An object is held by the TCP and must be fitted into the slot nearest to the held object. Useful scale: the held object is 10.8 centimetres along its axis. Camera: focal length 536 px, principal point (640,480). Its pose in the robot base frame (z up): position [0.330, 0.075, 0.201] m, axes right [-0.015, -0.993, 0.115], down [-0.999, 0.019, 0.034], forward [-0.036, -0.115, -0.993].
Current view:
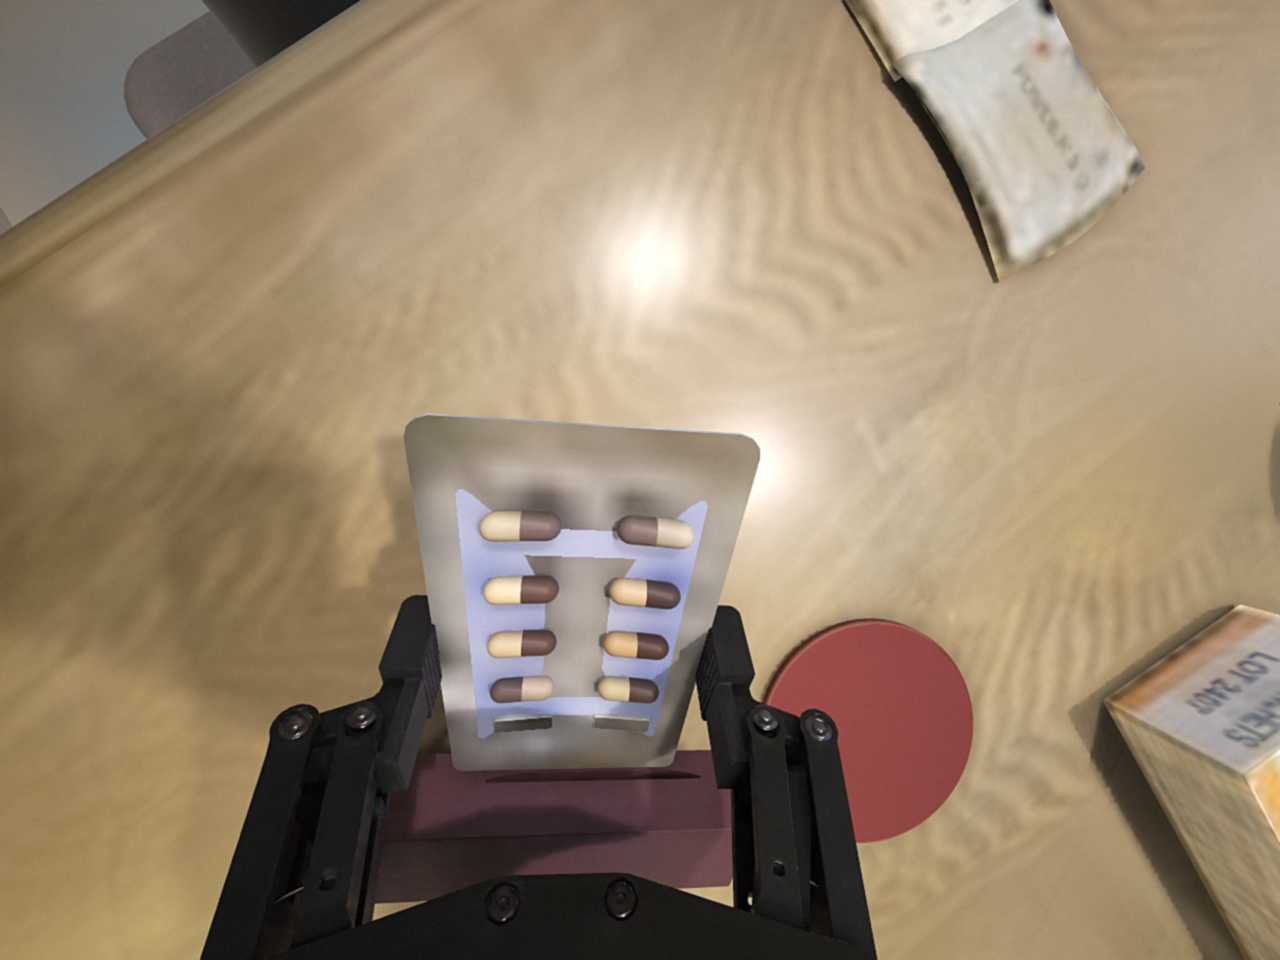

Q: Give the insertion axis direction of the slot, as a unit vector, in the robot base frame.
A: [-0.87, 0.07, -0.50]
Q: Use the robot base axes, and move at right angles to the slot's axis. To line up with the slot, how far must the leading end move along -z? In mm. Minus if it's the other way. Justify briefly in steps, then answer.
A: Move right ≈ 8.6 mm, along [-0.12, -0.99, 0.07]
Move to the far side ≈ 0.4 mm, along [0.49, -0.12, -0.87]
z: 8.6 × 0.07 + 0.4 × -0.87 = 0.3 mm
So: -0.3
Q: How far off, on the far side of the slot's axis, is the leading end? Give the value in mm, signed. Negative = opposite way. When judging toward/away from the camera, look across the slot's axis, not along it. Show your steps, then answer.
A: Leading end at (565,768), slot at (595,775)
Gap along the axis ≈ 3.1 mm
Pushed straight in, it lands at (565,775)
Its miss has a component of 1.5 px to the near side
Scale that way ≈ 3.56 px/mm
Offset = 1.5 / 3.56 = 0.4 mm
So: -0.4
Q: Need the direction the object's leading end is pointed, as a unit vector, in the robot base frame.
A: [-0.84, 0.07, -0.54]
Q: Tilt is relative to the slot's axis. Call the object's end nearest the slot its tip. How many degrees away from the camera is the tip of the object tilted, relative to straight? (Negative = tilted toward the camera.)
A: 3°
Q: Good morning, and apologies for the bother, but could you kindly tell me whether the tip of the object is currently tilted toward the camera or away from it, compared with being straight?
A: Away
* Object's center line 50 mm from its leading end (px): (574,653)
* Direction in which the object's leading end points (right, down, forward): [-0.12, 0.82, 0.56]
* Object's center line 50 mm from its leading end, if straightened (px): (575,643)
